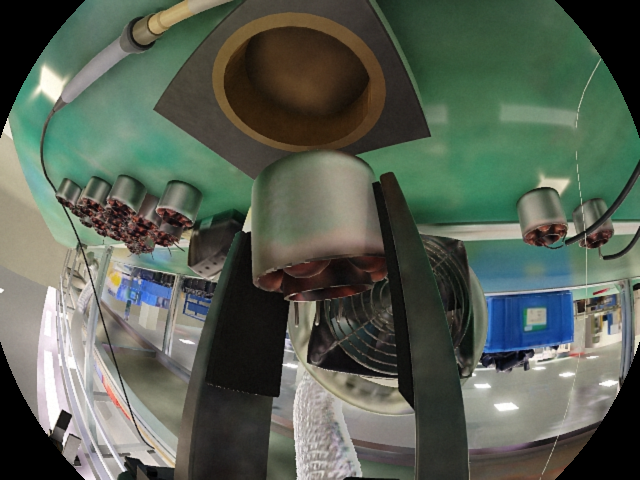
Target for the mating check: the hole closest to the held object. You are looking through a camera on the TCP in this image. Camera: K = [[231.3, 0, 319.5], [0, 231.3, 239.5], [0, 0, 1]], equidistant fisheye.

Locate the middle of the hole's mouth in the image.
(294, 95)
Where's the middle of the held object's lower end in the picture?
(314, 191)
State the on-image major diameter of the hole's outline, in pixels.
149
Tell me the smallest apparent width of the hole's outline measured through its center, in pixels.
117
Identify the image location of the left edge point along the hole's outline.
(223, 85)
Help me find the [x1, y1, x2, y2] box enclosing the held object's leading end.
[251, 147, 375, 220]
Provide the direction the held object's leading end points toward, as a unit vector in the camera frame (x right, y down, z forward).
[-0.13, -0.92, 0.37]
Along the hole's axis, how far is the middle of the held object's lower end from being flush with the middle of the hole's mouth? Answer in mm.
19.9 mm
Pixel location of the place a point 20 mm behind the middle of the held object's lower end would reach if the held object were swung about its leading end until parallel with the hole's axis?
(305, 243)
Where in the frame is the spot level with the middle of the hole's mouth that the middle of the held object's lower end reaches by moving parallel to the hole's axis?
(321, 151)
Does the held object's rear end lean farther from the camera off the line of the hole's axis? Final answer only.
No
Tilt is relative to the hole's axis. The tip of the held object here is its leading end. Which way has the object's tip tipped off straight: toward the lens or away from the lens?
Away from the lens, by 5°.
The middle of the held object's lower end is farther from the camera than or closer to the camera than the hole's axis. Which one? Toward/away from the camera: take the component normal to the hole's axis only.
Farther
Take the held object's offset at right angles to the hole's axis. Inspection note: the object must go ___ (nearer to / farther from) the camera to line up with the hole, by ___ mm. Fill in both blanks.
Nearer to, 24.7 mm
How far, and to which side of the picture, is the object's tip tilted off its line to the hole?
15° to the left
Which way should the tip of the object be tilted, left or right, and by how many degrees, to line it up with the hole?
Right, 15 degrees
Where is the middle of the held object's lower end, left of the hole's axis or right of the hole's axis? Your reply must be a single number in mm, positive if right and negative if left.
14.8
